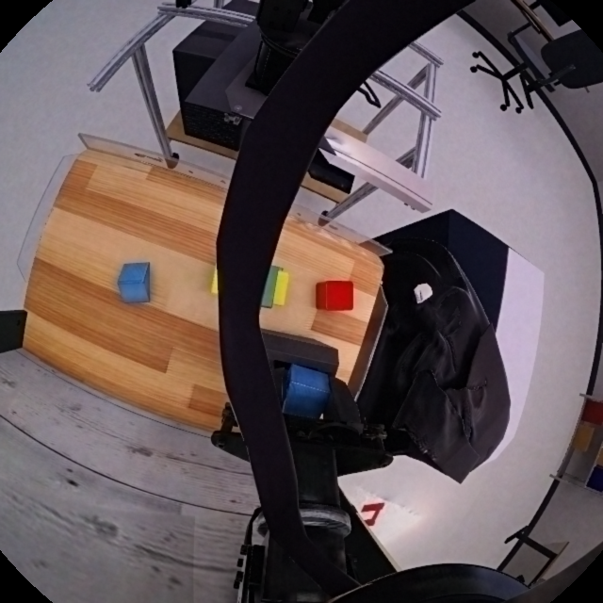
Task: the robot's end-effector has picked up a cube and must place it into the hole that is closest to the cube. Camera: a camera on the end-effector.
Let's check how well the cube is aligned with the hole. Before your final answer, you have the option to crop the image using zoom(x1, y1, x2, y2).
zoom(240, 340, 380, 480)
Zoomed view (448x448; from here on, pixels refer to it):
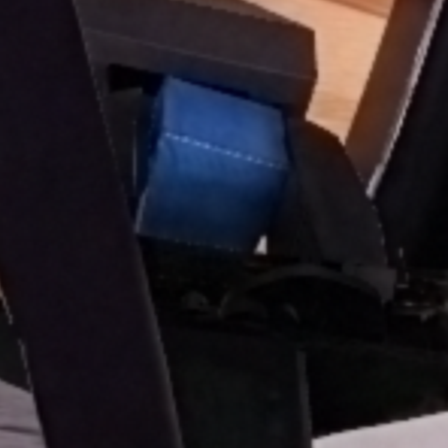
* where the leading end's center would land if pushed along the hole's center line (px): [204, 134]
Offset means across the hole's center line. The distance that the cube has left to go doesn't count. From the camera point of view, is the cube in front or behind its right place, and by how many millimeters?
In front, 2 mm
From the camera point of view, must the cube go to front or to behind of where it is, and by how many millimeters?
To behind, 2 mm
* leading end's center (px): [203, 142]
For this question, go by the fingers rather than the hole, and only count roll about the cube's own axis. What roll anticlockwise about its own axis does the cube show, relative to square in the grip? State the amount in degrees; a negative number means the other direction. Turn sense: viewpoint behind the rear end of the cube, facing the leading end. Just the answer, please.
-9
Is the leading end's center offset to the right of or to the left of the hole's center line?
right
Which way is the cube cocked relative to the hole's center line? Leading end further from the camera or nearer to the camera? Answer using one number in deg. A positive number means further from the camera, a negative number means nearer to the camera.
9
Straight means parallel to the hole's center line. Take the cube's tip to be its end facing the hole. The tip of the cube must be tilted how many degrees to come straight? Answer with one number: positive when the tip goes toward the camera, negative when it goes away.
+9°
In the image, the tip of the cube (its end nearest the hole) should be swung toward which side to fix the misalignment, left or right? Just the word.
right
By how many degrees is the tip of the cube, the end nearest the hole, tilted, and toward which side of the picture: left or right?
4° to the left
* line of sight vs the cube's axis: 27°
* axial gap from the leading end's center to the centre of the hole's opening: 3 mm
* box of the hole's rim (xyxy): [88, 61, 251, 201]
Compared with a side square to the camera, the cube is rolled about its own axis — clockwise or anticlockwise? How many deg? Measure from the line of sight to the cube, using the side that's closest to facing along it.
clockwise, 22°
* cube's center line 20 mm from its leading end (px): [205, 182]
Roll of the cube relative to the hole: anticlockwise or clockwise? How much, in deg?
clockwise, 8°
